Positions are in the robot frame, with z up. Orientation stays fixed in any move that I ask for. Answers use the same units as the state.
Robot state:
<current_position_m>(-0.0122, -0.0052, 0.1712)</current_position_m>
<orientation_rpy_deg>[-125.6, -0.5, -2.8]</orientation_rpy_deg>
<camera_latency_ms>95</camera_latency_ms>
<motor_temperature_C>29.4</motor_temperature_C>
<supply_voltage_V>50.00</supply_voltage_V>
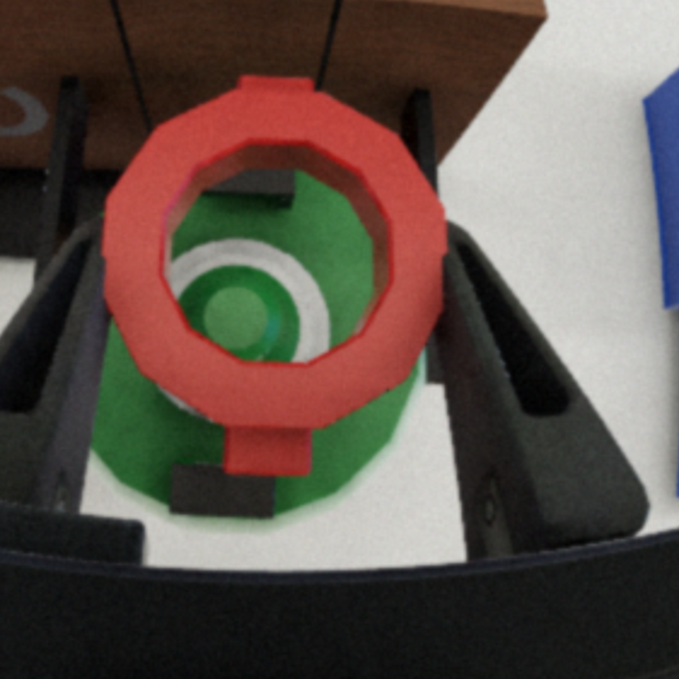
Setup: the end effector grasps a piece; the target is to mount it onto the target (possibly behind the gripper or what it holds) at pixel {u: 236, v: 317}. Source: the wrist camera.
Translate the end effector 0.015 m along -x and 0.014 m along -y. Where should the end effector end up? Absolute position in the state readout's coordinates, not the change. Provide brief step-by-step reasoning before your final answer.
Now at (-0.0122, -0.0052, 0.1712)
Move by (-0.0150, -0.0140, 0.0000)
x: -0.0122 - 0.0150 = -0.0272
y: -0.0052 - 0.0140 = -0.0192
z: 0.1712 + 0.0000 = 0.1712
Final answer: (-0.0272, -0.0192, 0.1712)

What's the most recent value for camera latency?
95 ms
